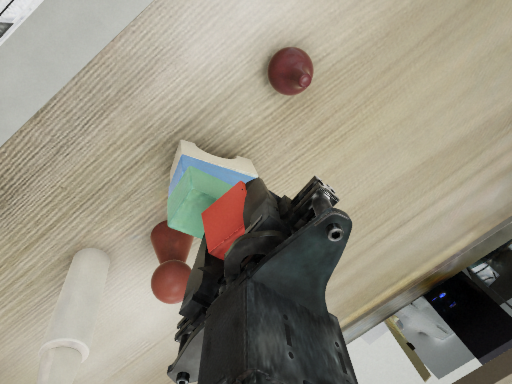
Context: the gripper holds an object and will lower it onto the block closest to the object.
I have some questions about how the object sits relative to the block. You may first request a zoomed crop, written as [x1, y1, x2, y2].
[90, 50, 350, 310]
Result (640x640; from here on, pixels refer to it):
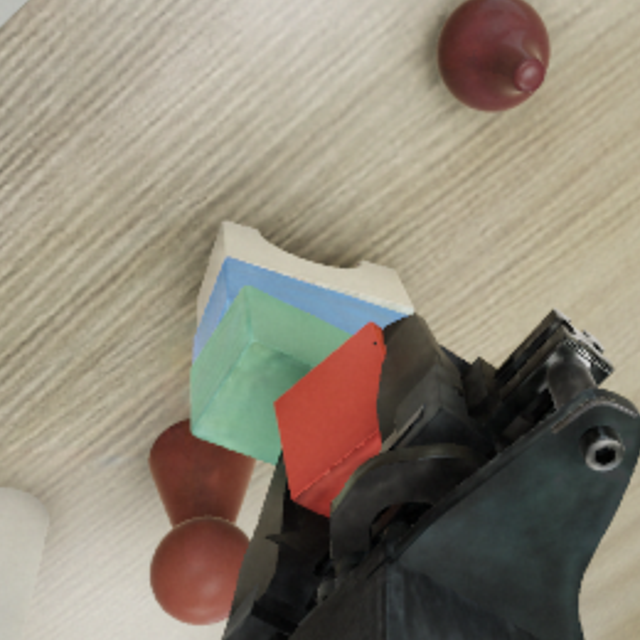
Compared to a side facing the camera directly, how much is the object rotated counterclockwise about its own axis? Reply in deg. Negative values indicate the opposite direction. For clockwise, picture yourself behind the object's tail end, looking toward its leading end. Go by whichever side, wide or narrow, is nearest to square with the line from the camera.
30
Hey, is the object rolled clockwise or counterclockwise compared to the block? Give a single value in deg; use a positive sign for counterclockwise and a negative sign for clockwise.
-11
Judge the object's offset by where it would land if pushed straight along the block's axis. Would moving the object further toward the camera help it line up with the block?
No
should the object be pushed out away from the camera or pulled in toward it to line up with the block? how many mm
pushed out away from the camera, 12.5 mm
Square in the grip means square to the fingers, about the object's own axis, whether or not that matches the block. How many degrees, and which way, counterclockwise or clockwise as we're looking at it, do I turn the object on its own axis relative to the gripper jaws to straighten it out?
9 degrees counterclockwise
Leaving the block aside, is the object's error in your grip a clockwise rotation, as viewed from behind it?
Yes
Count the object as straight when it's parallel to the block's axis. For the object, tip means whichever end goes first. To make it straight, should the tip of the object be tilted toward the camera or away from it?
The tip should be tilted 7° away from the camera.
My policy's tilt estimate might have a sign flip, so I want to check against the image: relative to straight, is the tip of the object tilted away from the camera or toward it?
The tip is tilted toward the camera.
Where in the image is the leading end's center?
[364, 391]
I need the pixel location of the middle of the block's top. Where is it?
[327, 433]
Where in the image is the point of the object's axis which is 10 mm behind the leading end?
[374, 420]
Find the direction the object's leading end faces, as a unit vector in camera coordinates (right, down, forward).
[-0.25, -0.59, 0.76]
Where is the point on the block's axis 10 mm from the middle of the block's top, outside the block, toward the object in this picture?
[333, 458]
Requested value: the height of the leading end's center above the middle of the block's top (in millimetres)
5.2
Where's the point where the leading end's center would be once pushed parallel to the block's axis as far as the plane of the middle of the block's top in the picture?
[361, 378]
